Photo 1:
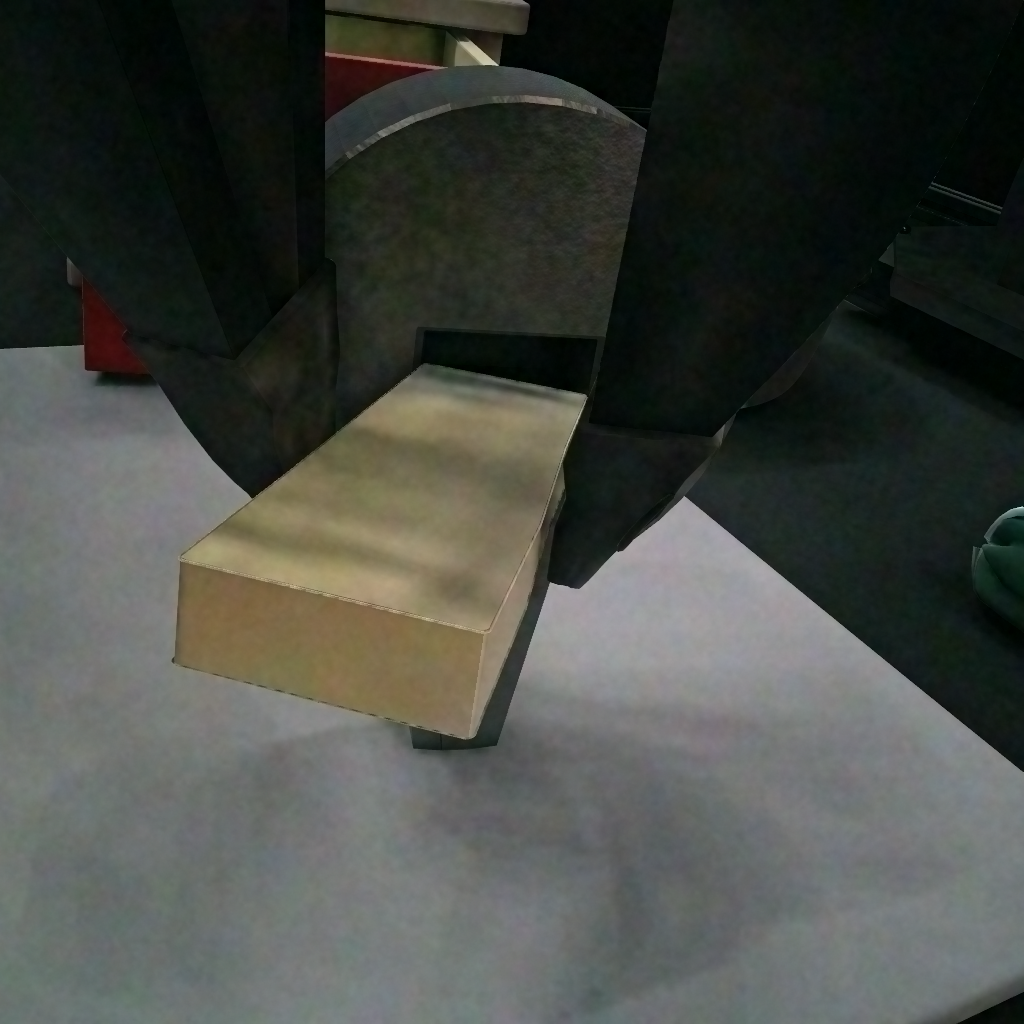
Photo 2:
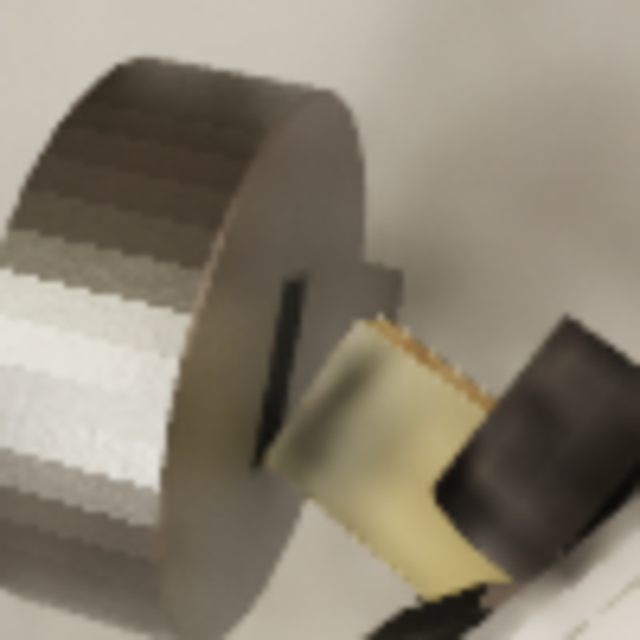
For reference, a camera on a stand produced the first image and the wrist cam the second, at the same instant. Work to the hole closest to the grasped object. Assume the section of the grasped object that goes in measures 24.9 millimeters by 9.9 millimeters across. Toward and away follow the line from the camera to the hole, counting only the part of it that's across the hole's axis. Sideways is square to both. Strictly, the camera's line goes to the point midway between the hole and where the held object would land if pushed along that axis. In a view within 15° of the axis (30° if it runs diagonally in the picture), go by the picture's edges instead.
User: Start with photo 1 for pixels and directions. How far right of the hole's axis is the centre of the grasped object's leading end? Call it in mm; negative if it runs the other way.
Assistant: -3.6
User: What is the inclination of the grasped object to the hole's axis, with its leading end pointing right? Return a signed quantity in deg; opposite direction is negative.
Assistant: 15
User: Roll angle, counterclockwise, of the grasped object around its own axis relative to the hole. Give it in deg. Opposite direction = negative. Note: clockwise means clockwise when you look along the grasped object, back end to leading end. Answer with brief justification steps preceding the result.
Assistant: Across its leading end, its midline runs from [418, 394] to [582, 427]
Matched to the hole, that would run from [418, 396] to [582, 425]
So it's rolled about 2° clockwise
Final answer: -2
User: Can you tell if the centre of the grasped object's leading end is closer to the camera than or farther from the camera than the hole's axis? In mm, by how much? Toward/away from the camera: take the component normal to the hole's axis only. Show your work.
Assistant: Photo 1: leading end at [499, 410], hole at [507, 370]
Photo 2: leading end at [322, 386], hole at [280, 371]
Let g be the gap along the axis, d the offset away from photo 1's camera, and s the offset to the right in photo 1
s ≈ -3.6 mm
In photo 1 it looks 4.7 mm out along the axis: 0.43 g + 0.9 d + 0.02 s = 4.7
In photo 2 it looks 6.1 mm out along the axis: 0.96 g + 0.19 d - 0.19 s = 6.1
Solving: g = 5.1 mm, d = 2.9 mm
Final answer: farther, 2.9 mm
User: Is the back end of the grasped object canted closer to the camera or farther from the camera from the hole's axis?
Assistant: closer
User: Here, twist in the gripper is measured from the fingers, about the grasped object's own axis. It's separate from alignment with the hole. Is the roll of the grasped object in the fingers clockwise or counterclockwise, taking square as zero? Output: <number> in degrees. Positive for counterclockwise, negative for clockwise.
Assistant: 0
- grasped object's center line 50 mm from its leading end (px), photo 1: [410, 528]
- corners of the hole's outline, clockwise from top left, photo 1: [423, 330], [597, 339], [585, 407], [416, 401]
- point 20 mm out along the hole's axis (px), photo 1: [537, 428]
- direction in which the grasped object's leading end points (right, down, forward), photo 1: [0.18, -0.33, 0.93]
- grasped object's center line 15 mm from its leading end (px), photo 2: [406, 453]
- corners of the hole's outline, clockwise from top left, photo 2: [284, 282], [308, 275], [276, 453], [251, 471]
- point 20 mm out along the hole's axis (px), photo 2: [421, 406]
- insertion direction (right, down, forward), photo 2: [-0.94, -0.22, 0.25]
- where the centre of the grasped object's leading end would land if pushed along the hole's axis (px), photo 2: [288, 377]
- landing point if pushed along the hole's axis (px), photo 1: [493, 396]
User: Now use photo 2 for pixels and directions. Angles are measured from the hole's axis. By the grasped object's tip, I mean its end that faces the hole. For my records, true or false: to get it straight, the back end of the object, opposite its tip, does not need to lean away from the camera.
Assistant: False
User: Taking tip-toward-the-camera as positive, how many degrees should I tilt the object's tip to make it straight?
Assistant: 2 degrees
